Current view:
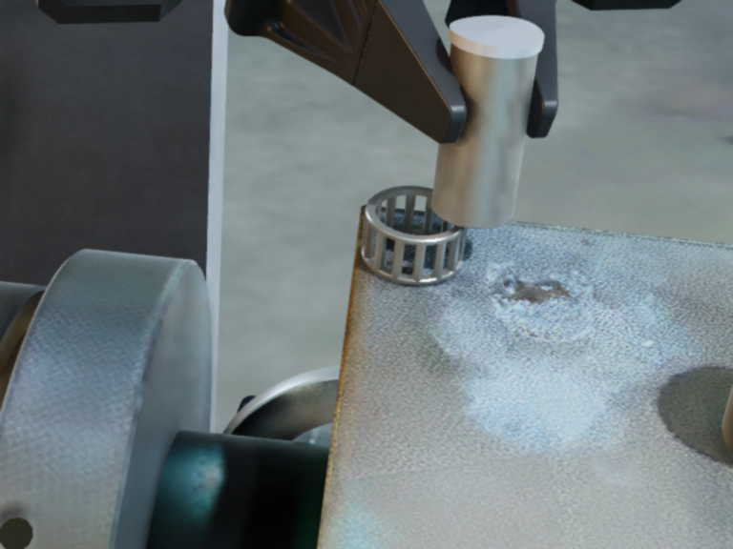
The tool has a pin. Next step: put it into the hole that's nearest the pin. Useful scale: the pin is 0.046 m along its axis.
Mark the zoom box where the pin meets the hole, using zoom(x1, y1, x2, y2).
zoom(290, 0, 630, 340)
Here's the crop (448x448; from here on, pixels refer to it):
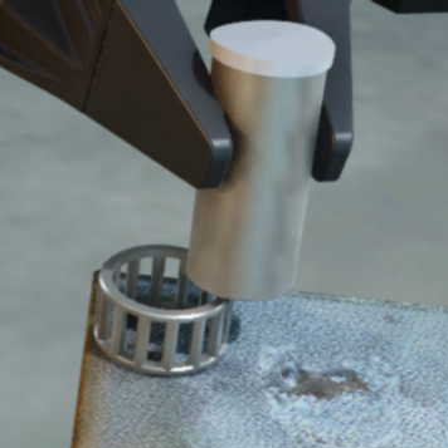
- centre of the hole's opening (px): (167, 279)
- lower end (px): (239, 278)
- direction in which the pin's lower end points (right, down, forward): [-0.09, 0.87, 0.48]
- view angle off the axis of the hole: 57.9°
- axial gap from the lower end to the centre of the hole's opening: 1.1 mm
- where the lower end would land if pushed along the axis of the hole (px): (239, 283)
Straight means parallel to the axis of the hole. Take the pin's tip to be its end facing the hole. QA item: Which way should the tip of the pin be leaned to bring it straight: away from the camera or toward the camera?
The tip should be leaned 6.1° away from the camera.
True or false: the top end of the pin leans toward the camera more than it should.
False
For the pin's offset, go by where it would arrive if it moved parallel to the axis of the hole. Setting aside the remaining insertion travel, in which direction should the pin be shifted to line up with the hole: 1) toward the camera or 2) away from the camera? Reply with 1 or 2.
1
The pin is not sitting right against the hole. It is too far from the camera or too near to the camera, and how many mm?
Too far from the camera, by 1.7 mm.
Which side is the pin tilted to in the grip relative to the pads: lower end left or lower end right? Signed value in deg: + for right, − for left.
+0.2
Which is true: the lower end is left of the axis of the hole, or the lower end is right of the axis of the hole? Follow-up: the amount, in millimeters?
13.0 mm right
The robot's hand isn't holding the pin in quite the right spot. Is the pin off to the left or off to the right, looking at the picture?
It's off to the right.
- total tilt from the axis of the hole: 6.1°
